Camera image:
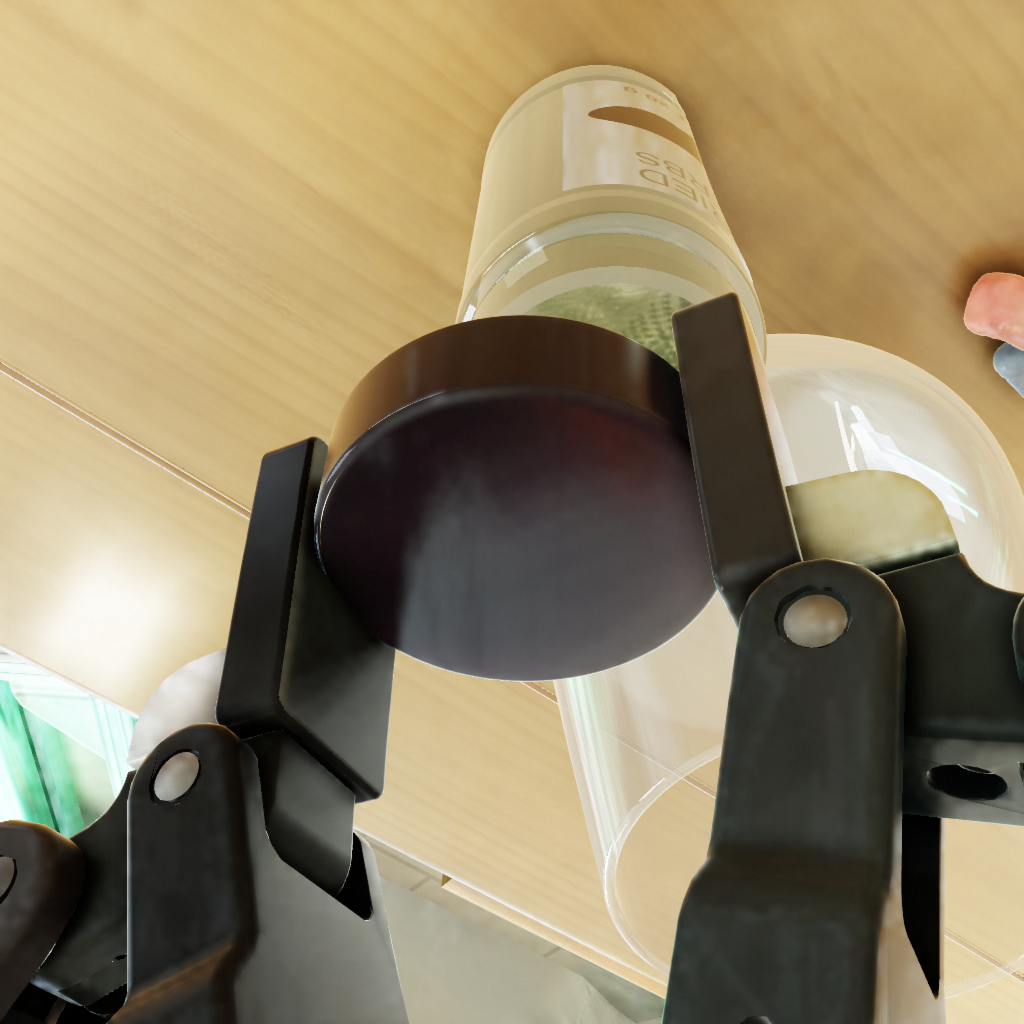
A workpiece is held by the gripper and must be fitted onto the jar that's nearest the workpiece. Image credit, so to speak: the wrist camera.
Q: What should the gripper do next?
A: Tilt the workpiece's rear end 7° to the near side, pivoting on its leading end. Move the workpiece 10.4 mm right. Then guide it straight on.
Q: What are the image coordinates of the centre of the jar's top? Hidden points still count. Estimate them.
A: (611, 413)
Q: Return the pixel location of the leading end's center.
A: (524, 479)
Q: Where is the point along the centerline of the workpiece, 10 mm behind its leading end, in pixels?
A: (523, 542)
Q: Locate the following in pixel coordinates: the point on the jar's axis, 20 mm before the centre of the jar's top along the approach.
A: (618, 507)
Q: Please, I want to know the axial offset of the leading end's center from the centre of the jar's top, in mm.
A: 14.8
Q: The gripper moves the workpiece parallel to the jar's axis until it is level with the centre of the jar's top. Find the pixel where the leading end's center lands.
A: (527, 412)
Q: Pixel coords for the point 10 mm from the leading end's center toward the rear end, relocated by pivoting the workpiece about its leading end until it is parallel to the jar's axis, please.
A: (521, 532)
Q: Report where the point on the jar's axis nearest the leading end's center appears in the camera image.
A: (616, 480)
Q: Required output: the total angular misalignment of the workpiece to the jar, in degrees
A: 8
